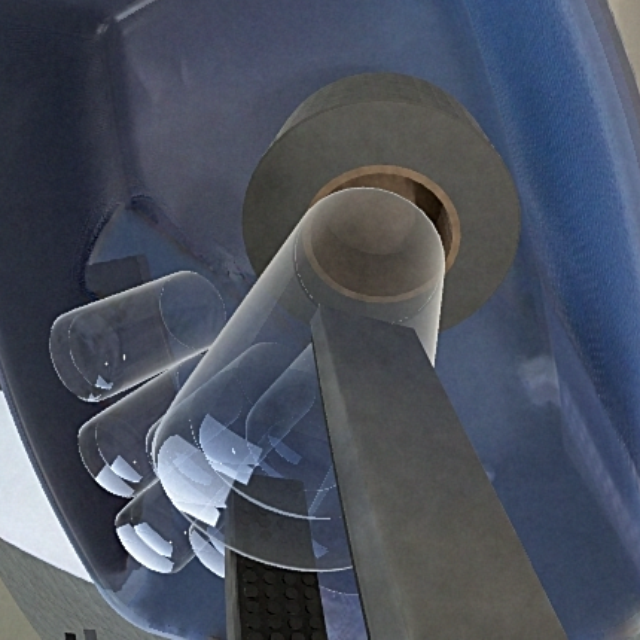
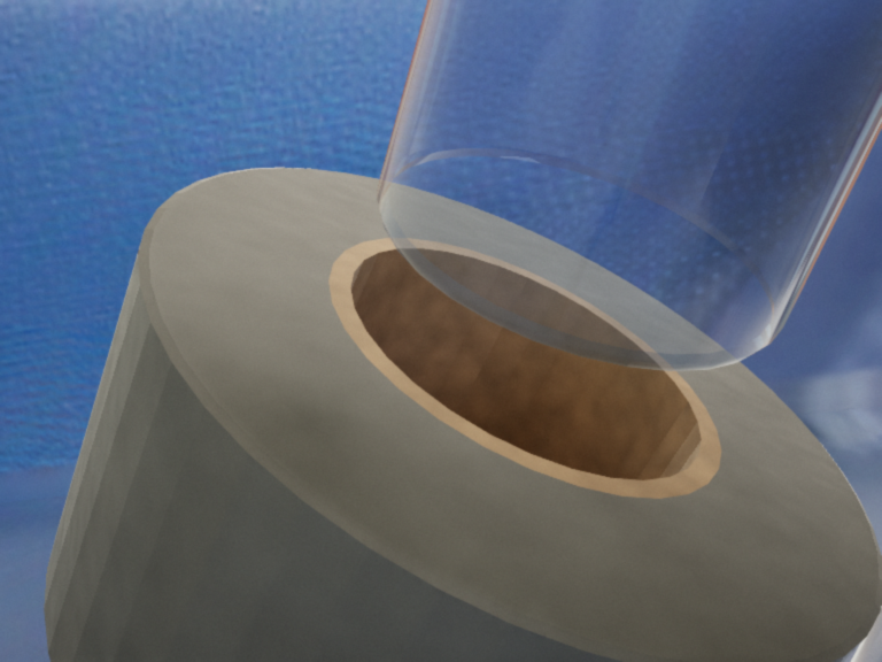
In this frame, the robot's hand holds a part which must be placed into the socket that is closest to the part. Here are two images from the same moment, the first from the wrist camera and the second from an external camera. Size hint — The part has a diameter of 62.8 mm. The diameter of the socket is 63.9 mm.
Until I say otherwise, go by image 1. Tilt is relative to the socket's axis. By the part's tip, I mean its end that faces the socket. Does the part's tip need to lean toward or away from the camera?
It needs to lean toward the camera.
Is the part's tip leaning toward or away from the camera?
It's leaning away from the camera.
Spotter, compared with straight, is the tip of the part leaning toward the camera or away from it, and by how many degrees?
Away from the camera, 9°
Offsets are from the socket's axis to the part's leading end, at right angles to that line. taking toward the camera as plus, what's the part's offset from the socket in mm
+2.0 mm
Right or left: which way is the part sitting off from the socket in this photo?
left
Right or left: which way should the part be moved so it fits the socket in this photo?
right
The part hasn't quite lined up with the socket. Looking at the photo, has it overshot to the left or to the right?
It has overshot to the left.
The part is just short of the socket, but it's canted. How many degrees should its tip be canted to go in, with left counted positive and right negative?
+7°
